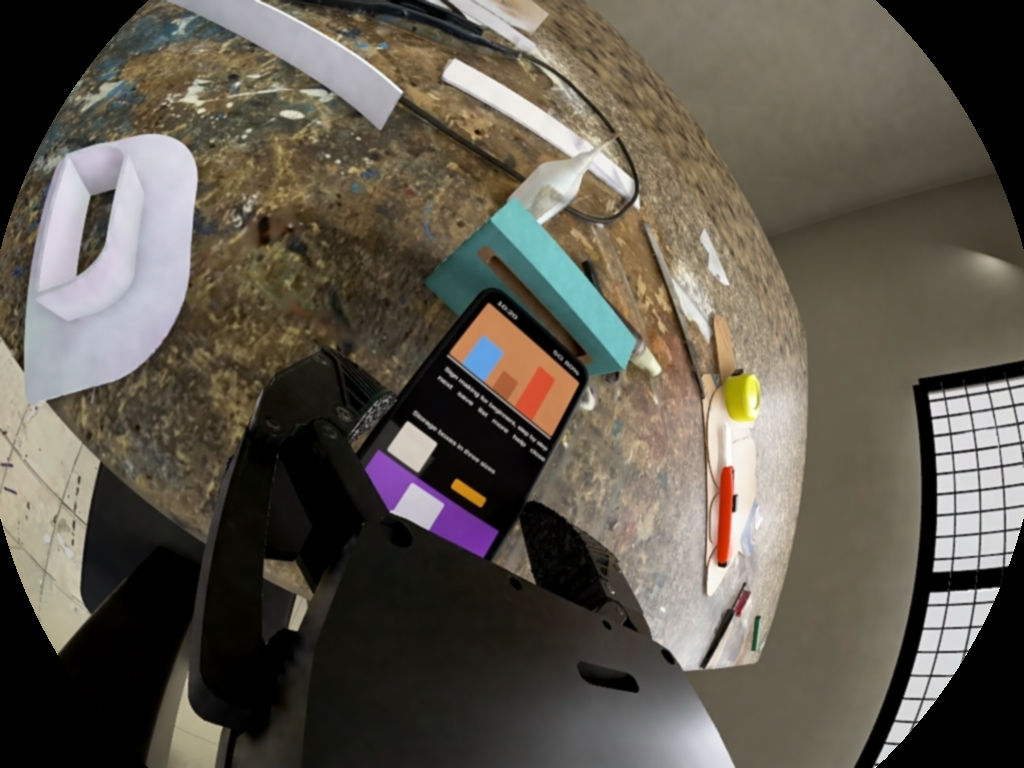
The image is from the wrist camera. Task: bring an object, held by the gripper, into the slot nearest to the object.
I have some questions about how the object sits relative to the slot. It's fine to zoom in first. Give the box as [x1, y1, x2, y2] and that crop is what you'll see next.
[270, 220, 640, 590]
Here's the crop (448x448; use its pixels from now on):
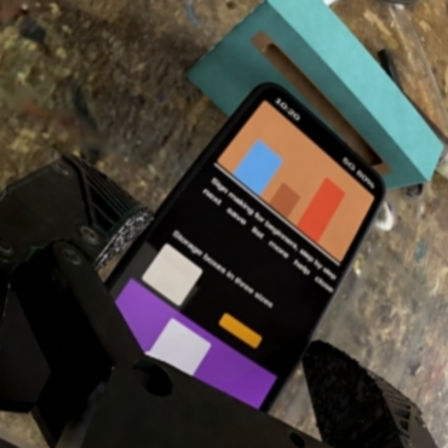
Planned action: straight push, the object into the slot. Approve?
No. Turn the object 8° clockwise, as seen from its rear end. Move the object 8 mm to the left and 2 mm toward the viewer. Then guide it straight in.
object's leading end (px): (329, 133)
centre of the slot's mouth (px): (325, 108)
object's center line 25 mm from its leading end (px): (304, 172)
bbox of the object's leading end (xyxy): [270, 80, 384, 181]
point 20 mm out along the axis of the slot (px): (306, 136)
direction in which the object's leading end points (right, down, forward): [0.48, -0.76, 0.44]
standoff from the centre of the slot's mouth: 10 mm
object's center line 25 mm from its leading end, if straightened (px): (304, 172)
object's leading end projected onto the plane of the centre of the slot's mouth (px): (338, 118)
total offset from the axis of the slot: 8 mm
